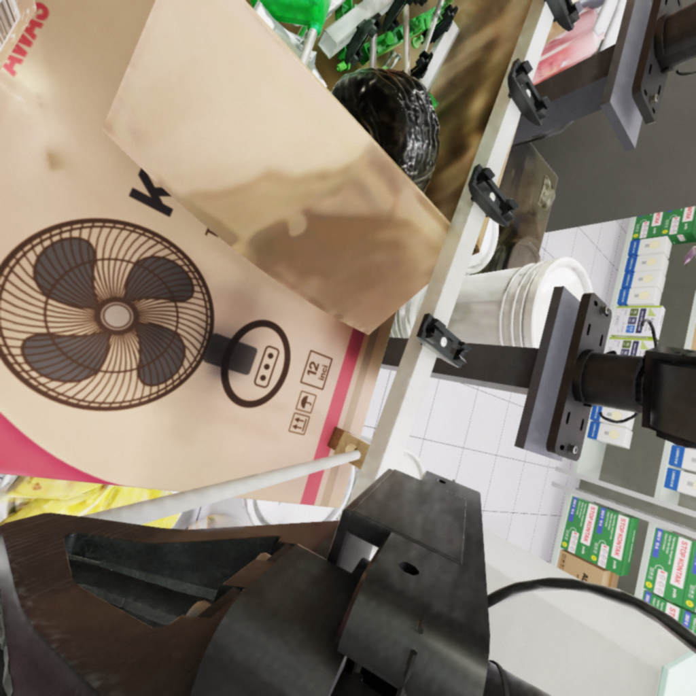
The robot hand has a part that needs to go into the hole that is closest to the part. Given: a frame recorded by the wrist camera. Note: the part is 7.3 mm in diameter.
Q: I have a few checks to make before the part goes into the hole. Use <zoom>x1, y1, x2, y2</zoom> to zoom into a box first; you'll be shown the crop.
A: <zoom>310, 400, 410, 500</zoom>
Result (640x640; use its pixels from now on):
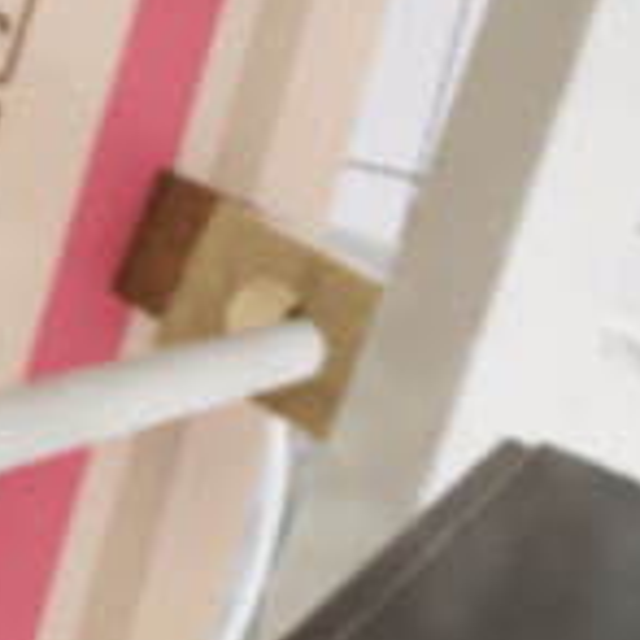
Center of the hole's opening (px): [263, 322]
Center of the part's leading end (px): [296, 348]
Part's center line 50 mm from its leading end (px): [107, 399]
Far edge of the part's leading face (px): [269, 341]
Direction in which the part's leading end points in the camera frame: [0.41, 0.15, 0.90]
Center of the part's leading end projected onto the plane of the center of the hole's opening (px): [317, 354]

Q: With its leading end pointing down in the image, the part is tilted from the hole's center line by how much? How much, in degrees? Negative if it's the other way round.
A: -12

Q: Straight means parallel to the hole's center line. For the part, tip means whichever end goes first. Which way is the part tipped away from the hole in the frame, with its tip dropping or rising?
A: rising

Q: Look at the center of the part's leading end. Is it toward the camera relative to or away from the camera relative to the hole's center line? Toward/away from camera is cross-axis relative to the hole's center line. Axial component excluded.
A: Toward

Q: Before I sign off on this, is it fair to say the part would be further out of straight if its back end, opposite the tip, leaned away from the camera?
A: No

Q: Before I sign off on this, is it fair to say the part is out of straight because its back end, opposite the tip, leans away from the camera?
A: No

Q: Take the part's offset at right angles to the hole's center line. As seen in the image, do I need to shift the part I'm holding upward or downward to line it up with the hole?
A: upward

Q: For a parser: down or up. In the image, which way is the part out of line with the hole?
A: down
